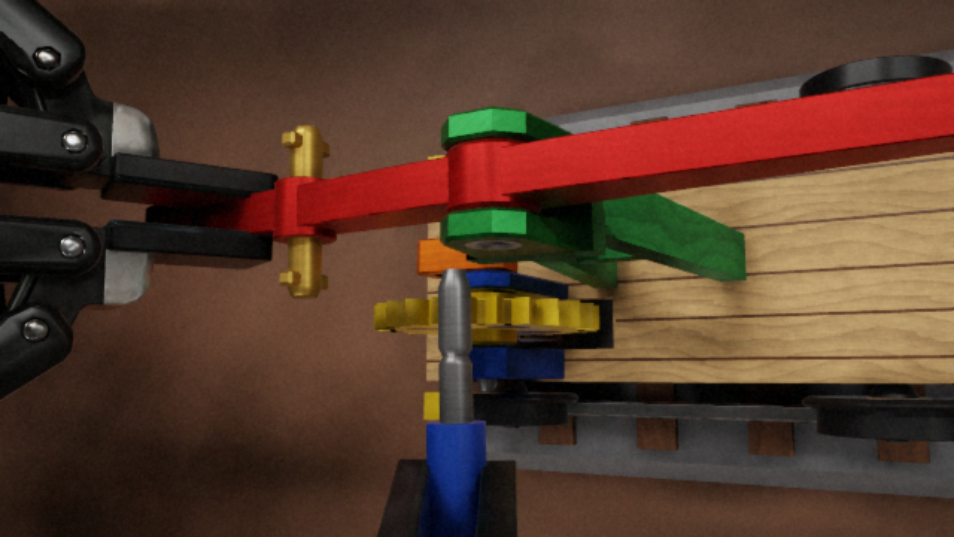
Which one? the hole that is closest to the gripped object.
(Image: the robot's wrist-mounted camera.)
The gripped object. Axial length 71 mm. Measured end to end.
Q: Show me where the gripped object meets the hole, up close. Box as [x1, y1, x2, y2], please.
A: [310, 190, 560, 440]
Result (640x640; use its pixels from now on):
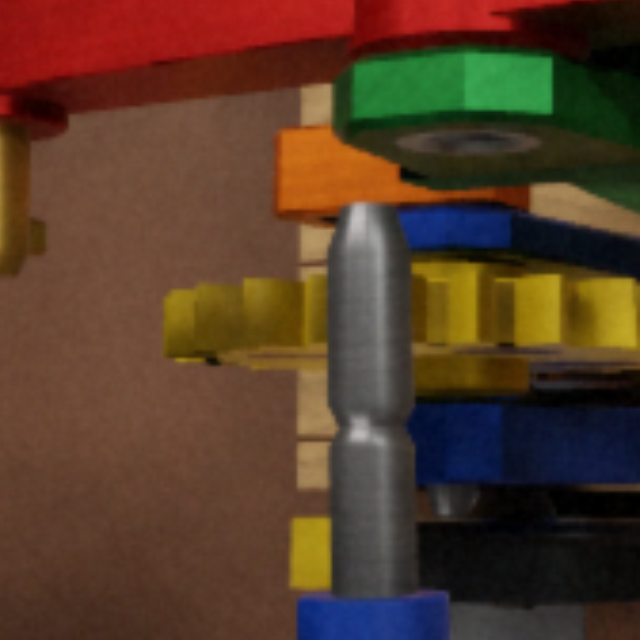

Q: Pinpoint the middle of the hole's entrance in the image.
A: (468, 141)

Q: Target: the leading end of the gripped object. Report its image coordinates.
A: (368, 205)

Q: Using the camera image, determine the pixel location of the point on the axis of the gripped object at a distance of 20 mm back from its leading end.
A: (371, 451)

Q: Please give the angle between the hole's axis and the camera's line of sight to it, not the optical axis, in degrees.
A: 81°

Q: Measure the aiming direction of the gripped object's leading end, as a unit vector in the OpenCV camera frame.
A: [-0.02, -0.99, 0.12]

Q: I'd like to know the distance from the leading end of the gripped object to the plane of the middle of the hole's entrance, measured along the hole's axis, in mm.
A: 5 mm

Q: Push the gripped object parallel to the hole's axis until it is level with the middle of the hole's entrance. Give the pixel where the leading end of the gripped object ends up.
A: (368, 144)

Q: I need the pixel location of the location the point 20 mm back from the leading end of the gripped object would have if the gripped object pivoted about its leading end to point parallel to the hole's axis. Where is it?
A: (367, 451)

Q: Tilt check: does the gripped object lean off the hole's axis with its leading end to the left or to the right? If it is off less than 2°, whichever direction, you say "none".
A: none

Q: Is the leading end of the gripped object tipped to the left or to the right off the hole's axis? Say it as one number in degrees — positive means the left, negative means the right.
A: 1
